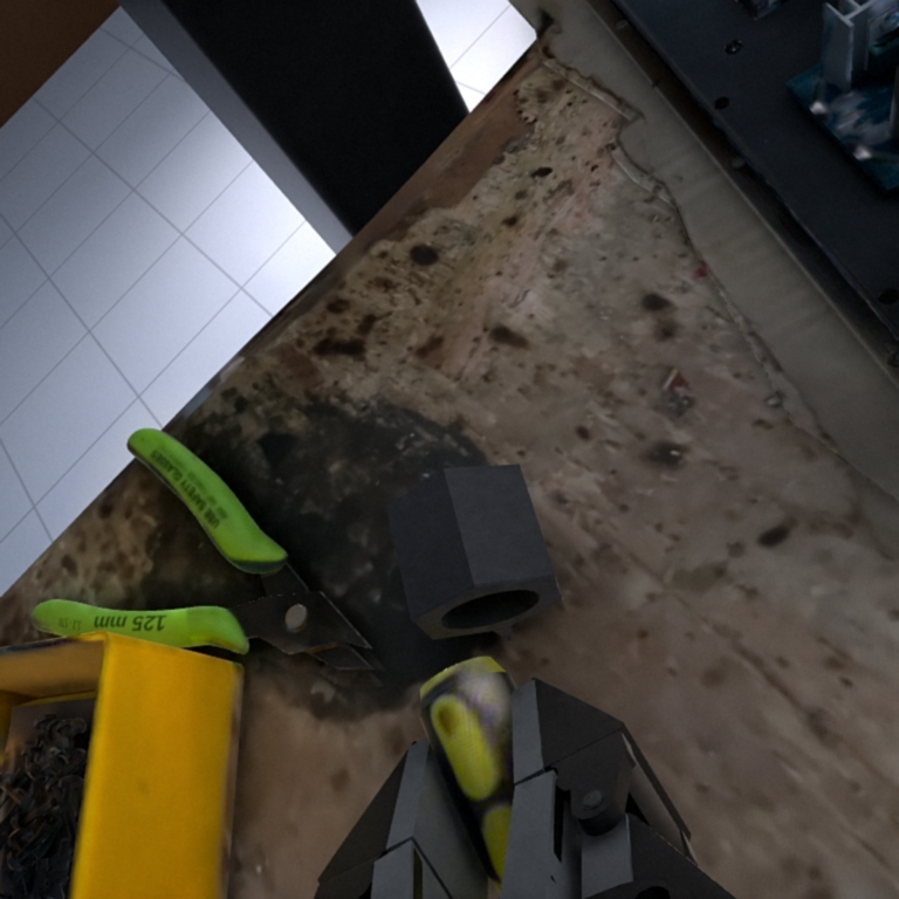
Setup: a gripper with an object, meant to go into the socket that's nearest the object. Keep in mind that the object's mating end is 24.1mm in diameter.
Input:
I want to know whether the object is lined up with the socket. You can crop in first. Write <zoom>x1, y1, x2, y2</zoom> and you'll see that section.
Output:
<zoom>300, 500, 630, 830</zoom>
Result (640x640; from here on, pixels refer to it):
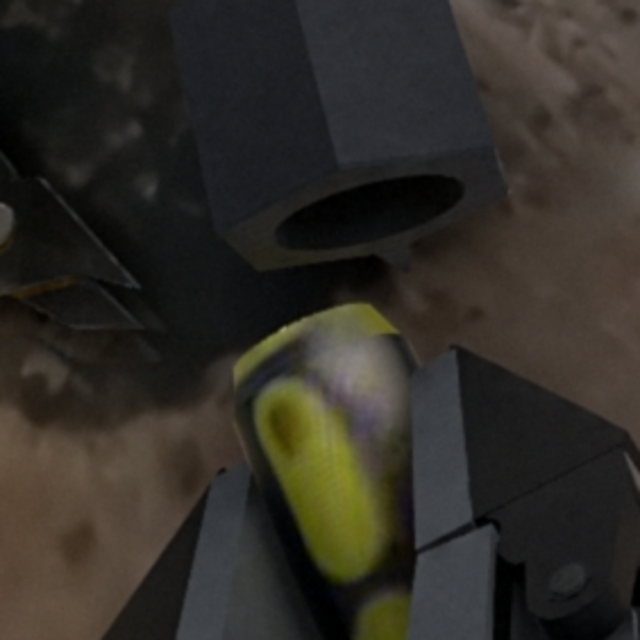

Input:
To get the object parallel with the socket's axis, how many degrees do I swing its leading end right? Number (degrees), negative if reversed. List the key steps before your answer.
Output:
Leading end at (298, 329)
30 mm back along its center line: (403, 567)
If it were straight, that would be at (359, 584)
The difference has a component of 46.8 px right
At about 8.63 px/mm, that's 46.8 / 8.63 = 5.4 mm
Its back end leans asin(5.4 / 30) = 10° that way, so its leading end points left
Answer: 10

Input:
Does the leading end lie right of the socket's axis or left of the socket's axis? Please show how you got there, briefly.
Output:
Leading end at (298, 329), socket at (369, 214)
Gap along the axis ≈ 9.8 mm
Pushed straight in, it lands at (281, 254)
Its miss has a component of 95.7 px left
Scale that way ≈ 7.86 px/mm
Offset = 95.7 / 7.86 = 12.2 mm
Answer: Left

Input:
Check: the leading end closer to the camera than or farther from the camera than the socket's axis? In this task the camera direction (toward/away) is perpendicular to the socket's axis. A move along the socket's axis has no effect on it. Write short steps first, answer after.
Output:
Leading end at (298, 329), socket at (369, 214)
Gap along the axis ≈ 9.8 mm
Pushed straight in, it lands at (281, 254)
Its miss has a component of 16.2 px farther from the camera
Scale that way ≈ 2.25 px/mm
Offset = 16.2 / 2.25 = 7.2 mm
Answer: Farther
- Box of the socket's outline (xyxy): [272, 174, 466, 250]
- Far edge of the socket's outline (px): (373, 241)
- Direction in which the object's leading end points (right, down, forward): [-0.40, -0.78, 0.48]
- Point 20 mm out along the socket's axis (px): (413, 374)
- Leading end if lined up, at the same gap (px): (390, 290)
